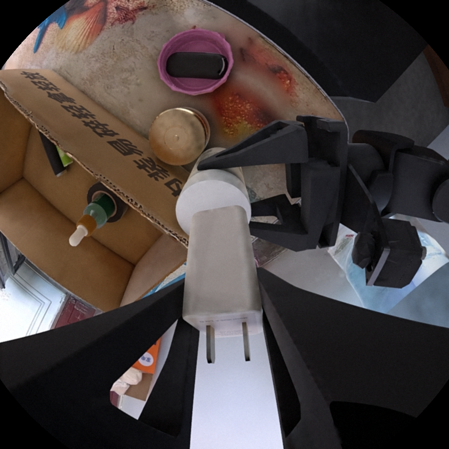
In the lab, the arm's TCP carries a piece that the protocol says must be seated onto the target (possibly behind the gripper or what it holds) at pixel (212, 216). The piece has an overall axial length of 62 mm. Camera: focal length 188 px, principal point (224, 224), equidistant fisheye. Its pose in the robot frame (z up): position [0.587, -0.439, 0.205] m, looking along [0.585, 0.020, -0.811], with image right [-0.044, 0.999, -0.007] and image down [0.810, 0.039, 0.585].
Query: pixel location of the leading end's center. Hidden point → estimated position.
(224, 235)
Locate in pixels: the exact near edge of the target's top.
(214, 181)
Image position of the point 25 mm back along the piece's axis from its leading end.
(226, 277)
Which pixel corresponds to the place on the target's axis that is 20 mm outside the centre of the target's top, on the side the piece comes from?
(210, 235)
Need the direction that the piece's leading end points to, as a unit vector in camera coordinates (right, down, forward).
[-0.04, -0.71, 0.71]
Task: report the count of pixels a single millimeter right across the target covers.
1.5
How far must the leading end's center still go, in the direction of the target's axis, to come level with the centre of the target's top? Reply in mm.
27.2 mm
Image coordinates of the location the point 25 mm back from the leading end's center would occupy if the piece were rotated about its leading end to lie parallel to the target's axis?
(223, 272)
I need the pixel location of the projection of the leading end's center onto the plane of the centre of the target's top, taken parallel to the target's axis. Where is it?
(224, 208)
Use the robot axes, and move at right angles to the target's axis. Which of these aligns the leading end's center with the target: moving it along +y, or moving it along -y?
-y
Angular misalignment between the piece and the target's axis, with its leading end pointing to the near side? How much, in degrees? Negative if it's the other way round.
9
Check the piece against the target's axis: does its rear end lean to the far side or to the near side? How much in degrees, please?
Far side, 9 degrees
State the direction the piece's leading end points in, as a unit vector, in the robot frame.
[-0.16, -0.05, -0.99]
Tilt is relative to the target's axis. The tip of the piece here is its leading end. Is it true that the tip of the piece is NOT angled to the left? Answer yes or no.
no
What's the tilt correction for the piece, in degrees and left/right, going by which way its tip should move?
3° right
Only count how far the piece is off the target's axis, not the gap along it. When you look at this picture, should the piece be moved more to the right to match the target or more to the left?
left
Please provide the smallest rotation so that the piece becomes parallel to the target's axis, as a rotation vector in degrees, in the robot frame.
[3, -9, 0]
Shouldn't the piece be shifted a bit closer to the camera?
No
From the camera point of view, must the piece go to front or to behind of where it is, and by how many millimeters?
To behind, 6.6 mm
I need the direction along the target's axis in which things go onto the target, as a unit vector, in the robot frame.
[0.00, 0.00, -1.00]
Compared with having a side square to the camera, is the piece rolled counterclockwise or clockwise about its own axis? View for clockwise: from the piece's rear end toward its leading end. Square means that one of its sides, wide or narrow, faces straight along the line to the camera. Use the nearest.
Counterclockwise
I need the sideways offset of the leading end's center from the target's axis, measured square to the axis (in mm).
9.9 mm
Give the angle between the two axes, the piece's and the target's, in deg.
10 degrees
